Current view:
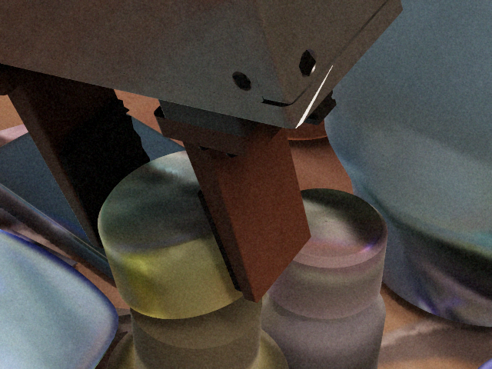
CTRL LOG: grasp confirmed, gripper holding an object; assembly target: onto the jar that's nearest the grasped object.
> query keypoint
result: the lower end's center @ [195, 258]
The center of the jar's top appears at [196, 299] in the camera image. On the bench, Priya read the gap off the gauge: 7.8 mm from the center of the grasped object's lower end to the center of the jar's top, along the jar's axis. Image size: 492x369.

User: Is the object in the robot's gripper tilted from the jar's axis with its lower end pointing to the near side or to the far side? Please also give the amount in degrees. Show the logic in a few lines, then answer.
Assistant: Lower end at [195, 258]
20 mm back along its center line: [177, 204]
If it were straight, that would be at [194, 204]
The difference has a component of 1.7 px to the far side
At about 2.28 px/mm, that's 1.7 / 2.28 = 0.7 mm
Its rear end leans asin(0.7 / 20) = 2° that way, so its lower end points to the near side
=> 2° to the near side

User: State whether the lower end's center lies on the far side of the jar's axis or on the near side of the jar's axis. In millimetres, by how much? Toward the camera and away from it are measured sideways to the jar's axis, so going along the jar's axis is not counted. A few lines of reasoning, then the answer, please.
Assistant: Lower end at [195, 258], jar at [196, 299]
Gap along the axis ≈ 7.8 mm
Pushed straight on, it lands at [196, 279]
Its miss has a component of 20.3 px to the far side
Scale that way ≈ 2.4 px/mm
Offset = 20.3 / 2.4 = 8.5 mm
=> 8.5 mm to the far side

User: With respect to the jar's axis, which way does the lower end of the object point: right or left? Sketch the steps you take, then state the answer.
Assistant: Lower end at [195, 258]
20 mm back along its center line: [177, 204]
If it were straight, that would be at [194, 204]
The difference has a component of 17.0 px left
At about 3.64 px/mm, that's 17.0 / 3.64 = 4.7 mm
Its rear end leans asin(4.7 / 20) = 14° that way, so its lower end points right
=> Right

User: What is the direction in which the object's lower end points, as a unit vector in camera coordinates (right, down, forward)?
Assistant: [0.22, 0.79, 0.58]

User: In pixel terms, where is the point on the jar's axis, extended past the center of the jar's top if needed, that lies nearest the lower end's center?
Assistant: [196, 279]
